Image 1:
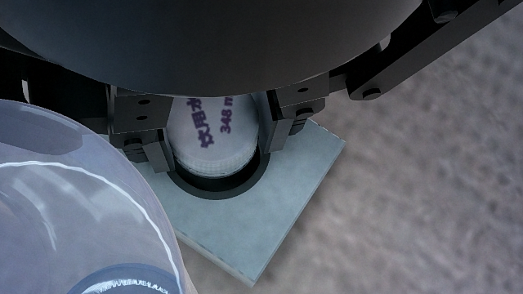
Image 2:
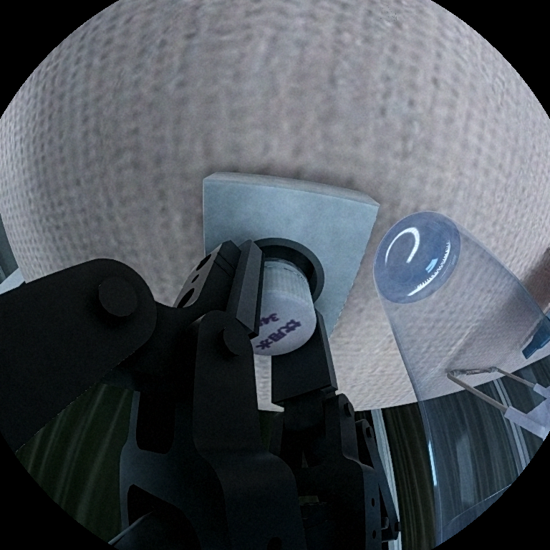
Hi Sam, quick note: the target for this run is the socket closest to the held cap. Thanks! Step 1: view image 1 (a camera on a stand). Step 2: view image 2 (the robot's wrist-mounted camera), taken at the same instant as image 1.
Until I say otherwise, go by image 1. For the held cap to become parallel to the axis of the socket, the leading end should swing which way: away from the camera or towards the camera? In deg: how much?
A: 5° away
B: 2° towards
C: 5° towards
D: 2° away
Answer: C
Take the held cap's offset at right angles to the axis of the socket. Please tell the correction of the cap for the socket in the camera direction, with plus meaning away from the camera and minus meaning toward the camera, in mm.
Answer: -2.9 mm
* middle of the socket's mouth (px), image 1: (215, 145)
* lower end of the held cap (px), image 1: (213, 134)
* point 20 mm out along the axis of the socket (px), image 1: (216, 125)
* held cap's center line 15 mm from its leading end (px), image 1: (213, 122)
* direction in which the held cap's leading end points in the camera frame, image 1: [-0.08, 0.23, 0.97]
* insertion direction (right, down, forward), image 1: [-0.09, 0.32, 0.94]
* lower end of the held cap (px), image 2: (268, 293)
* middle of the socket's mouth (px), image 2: (275, 282)
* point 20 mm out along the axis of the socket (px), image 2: (272, 320)
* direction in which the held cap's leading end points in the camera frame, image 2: [-0.05, -0.54, 0.84]
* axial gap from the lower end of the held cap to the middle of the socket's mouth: 3.9 mm
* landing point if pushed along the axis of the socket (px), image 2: (269, 286)
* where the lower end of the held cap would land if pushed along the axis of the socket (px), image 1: (213, 137)
